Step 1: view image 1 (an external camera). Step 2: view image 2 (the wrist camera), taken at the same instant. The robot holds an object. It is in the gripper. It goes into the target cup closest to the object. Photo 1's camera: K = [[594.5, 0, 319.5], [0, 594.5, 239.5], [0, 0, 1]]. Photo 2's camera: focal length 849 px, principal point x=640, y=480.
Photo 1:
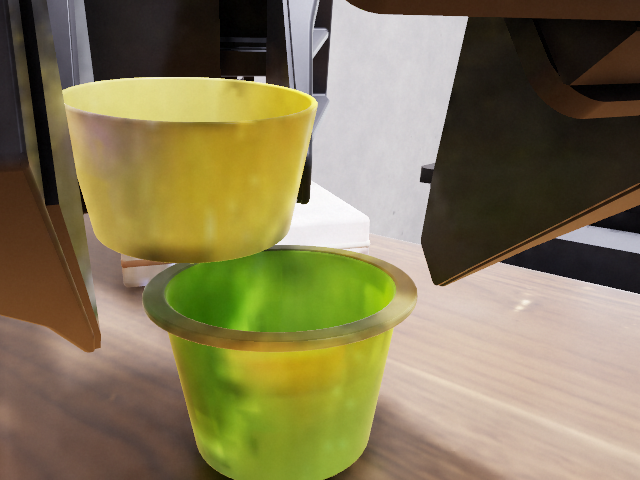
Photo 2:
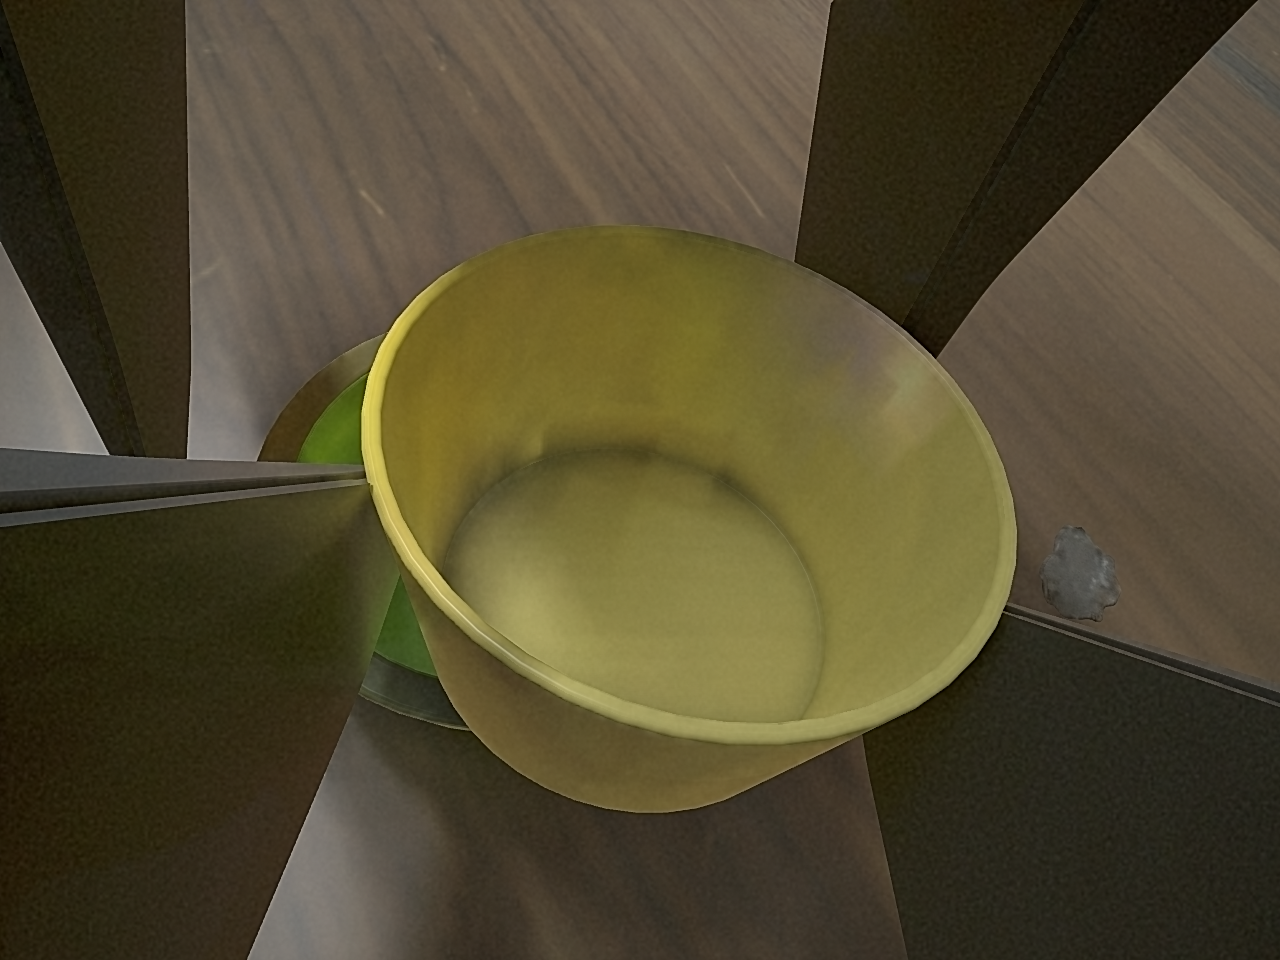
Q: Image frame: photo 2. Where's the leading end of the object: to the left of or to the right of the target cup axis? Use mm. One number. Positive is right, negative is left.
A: +18.0
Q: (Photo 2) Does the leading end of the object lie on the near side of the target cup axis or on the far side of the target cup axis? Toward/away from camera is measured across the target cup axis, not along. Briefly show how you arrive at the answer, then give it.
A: Photo 2: bottom at x=635, y=604, target cup at x=499, y=492
Photo 1: bottom at x=195, y=223, target cup at x=281, y=282
Let g be the gap along the axis, d the offset away from photo 2's camera, and s the offset to the right in photo 2
s ≈ 18.0 mm
In photo 2 it looks -9.6 mm out along the axis: 0.51 g + 0.85 d - 0.15 s = -9.6
In photo 1 it looks 13.6 mm out along the axis: 0.94 g - 0.35 d - 0.03 s = 13.6
Solving: g = 9.8 mm, d = -14.0 mm
So: near side
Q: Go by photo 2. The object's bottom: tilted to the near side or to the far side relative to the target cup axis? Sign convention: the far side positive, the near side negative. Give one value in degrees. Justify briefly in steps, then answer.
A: Bottom at x=635, y=604
20 mm back along its center line: x=681, y=485
If it were straight, that would be at x=683, y=511
The difference has a component of 24.8 px to the far side
At about 9.87 px/mm, that's 24.8 / 9.87 = 2.5 mm
Its back end leans asin(2.5 / 20) = 7° that way, so its bottom points to the near side
So: -7
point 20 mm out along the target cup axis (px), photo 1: x=280, y=188
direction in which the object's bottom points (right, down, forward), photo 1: [-0.06, 0.92, 0.39]
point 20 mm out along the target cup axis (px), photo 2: x=514, y=392
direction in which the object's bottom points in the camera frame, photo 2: [-0.20, 0.62, 0.76]
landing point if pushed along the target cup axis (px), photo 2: x=617, y=638
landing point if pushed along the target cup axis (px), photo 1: x=197, y=264
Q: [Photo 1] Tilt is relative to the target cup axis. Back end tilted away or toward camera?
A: toward
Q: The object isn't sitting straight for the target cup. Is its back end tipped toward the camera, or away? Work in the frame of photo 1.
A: Toward
